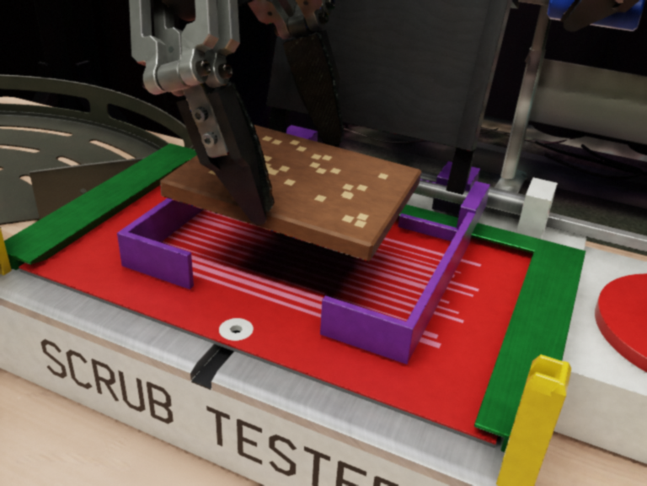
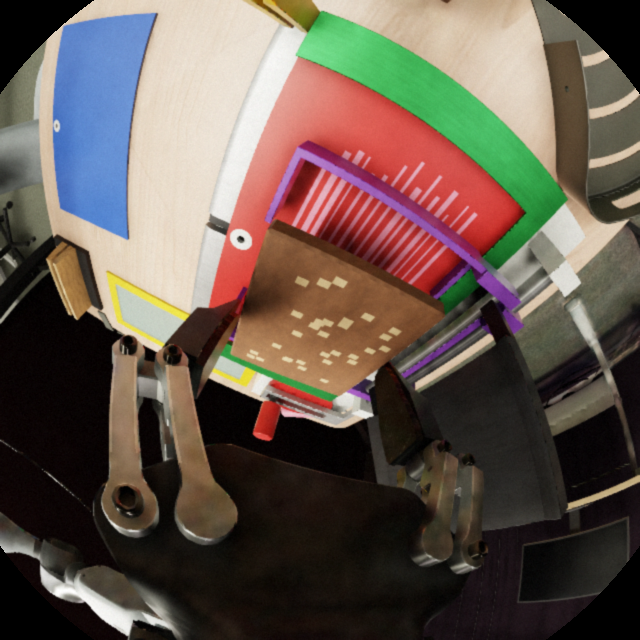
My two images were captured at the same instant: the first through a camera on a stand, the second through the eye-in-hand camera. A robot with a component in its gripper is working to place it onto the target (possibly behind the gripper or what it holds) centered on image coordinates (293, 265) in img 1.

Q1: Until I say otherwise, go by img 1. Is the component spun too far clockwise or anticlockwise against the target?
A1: anticlockwise
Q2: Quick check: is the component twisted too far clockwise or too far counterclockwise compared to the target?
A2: counterclockwise
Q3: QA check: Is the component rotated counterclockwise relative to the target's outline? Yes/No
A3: Yes
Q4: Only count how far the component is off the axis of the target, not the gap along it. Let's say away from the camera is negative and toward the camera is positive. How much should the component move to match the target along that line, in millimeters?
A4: +6 mm
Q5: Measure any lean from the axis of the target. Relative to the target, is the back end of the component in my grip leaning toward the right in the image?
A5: Yes
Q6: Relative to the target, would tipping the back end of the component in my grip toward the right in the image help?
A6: No
